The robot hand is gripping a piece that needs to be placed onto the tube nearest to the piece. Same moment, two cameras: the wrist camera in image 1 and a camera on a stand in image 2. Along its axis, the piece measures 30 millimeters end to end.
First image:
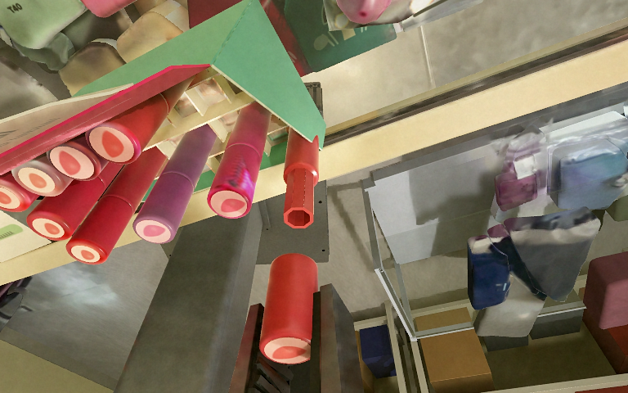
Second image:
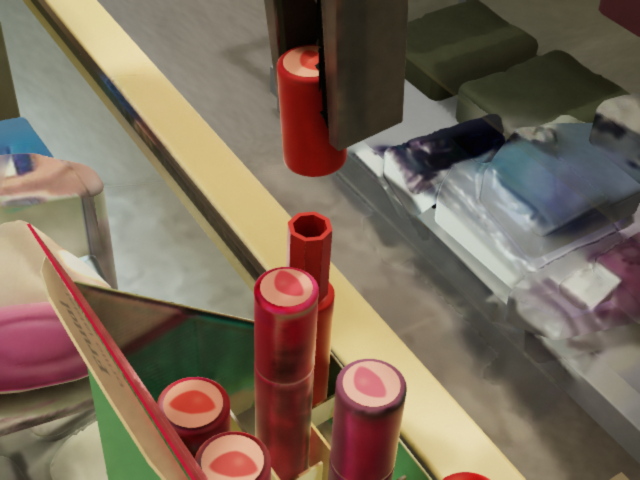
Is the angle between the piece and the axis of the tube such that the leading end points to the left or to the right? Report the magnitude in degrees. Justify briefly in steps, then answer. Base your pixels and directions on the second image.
Leading end at (315, 157)
30 mm back along its center line: (310, 61)
If it were straight, that would be at (319, 61)
The difference has a component of 8.8 px to the left
At about 4.08 px/mm, that's 8.8 / 4.08 = 2.2 mm
Its back end leans asin(2.2 / 30) = 4° that way, so its leading end points to the right
Final answer: Right, 4 deg
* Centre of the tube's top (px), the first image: (298, 218)
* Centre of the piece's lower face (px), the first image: (294, 268)
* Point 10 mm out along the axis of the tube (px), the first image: (297, 236)
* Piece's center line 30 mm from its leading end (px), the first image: (288, 350)
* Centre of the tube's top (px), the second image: (310, 226)
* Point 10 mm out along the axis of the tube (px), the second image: (311, 199)
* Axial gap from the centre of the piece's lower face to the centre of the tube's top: 25.0 mm
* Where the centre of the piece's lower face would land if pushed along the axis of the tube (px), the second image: (311, 227)
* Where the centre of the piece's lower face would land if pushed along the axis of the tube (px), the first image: (297, 219)
